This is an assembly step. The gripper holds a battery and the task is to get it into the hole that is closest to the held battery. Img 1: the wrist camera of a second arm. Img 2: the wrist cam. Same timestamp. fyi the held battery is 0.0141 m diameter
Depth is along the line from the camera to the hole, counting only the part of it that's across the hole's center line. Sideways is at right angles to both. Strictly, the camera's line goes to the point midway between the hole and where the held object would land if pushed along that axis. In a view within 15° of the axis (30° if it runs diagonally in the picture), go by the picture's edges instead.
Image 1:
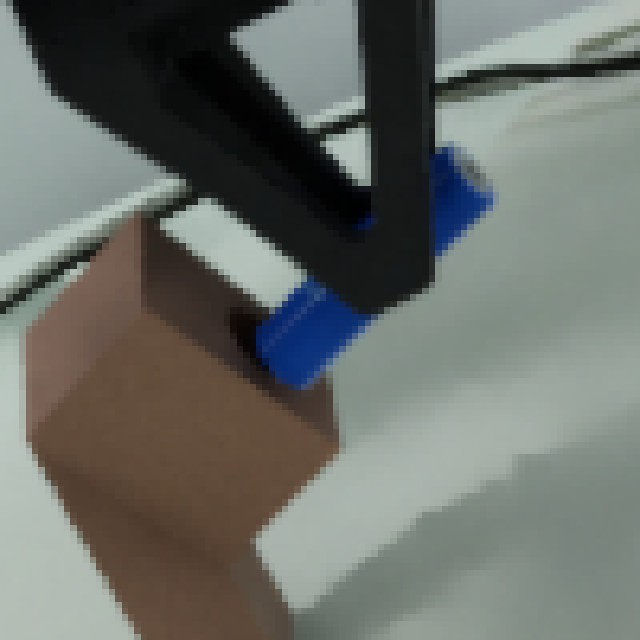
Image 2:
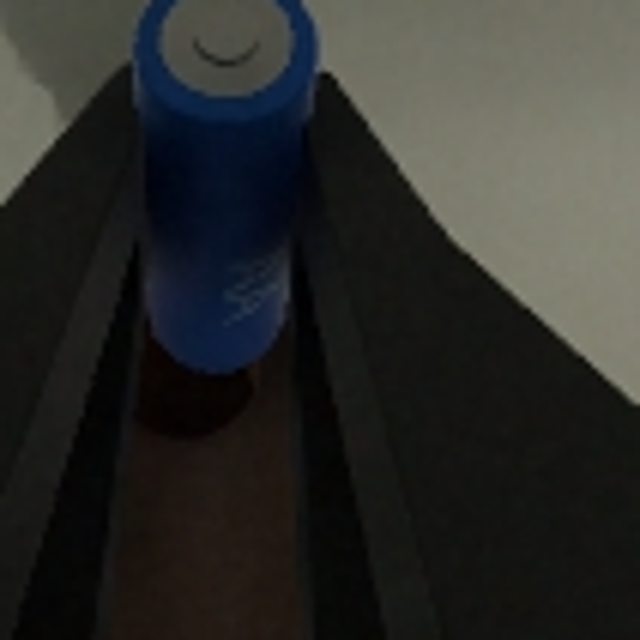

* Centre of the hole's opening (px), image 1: (256, 341)
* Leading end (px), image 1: (279, 361)
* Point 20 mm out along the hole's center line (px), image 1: (331, 266)
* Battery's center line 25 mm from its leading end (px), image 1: (374, 266)
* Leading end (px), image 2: (216, 305)
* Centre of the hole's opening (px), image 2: (186, 359)
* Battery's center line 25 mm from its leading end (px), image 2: (221, 190)
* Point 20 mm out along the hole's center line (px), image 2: (187, 274)
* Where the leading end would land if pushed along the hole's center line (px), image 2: (216, 311)
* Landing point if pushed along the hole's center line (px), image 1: (273, 367)

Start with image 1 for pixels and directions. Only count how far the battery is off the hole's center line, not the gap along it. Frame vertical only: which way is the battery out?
Toward the bottom

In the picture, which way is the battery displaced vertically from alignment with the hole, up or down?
Down
